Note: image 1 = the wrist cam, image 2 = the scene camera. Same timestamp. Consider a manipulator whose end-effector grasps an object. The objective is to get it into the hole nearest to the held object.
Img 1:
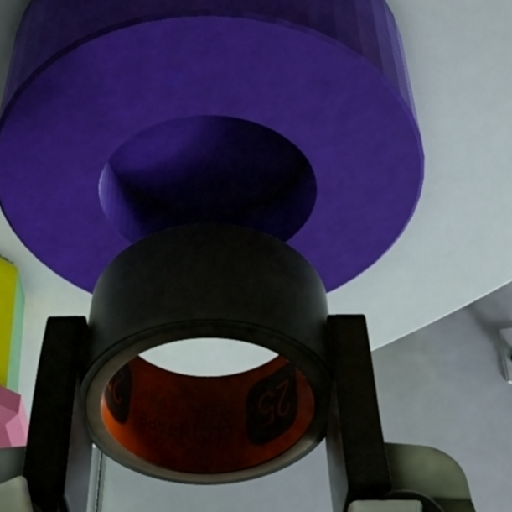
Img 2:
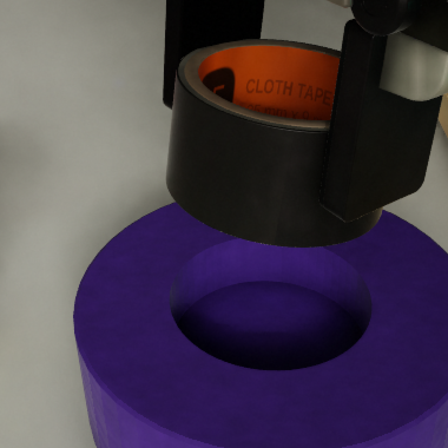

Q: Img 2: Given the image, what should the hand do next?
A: Tilt the object's tail end 8° to the left and 6° toward the viewer, pivoting on its leading end. Then slide it straight in.
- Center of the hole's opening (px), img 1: (208, 197)
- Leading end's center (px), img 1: (209, 313)
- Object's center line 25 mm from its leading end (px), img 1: (209, 410)
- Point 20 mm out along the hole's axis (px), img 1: (207, 268)
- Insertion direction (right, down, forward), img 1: [0.00, -0.82, 0.58]
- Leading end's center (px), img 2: (272, 189)
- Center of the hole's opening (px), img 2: (268, 297)
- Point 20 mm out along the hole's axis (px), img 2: (269, 231)
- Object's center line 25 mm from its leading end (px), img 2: (291, 82)
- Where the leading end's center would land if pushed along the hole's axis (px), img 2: (270, 298)
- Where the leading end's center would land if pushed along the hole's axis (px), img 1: (209, 196)
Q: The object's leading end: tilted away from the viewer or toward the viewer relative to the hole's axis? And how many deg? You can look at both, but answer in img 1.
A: Away, 10°
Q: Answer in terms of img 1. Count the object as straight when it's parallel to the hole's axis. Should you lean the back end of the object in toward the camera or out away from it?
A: away
